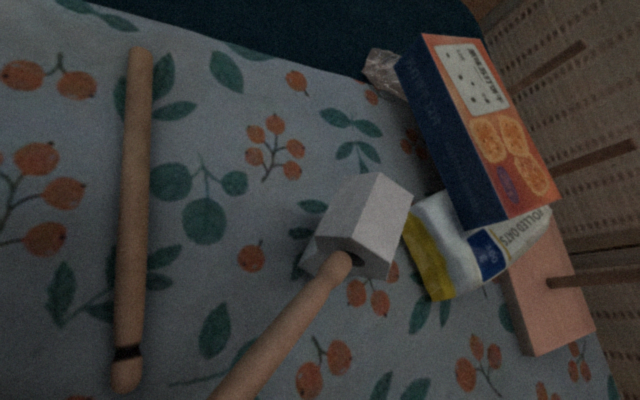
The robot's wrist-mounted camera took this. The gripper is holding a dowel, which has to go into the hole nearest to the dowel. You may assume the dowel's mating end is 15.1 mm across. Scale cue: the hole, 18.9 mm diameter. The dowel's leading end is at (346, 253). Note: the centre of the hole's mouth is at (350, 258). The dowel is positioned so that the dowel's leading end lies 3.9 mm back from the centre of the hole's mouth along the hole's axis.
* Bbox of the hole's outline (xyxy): [336, 250, 365, 267]
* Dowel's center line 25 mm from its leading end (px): (319, 287)
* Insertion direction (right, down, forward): [0.41, -0.75, 0.51]
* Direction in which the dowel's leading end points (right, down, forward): [0.63, -0.65, 0.42]
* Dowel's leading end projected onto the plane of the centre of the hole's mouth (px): (349, 248)
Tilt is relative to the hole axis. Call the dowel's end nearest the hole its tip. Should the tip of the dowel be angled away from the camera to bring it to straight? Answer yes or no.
yes
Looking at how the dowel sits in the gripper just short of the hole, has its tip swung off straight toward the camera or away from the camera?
Its tip has swung 2° toward the camera.
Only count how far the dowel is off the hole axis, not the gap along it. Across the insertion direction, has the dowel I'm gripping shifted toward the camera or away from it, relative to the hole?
It has shifted toward the camera.
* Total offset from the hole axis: 13.9 mm
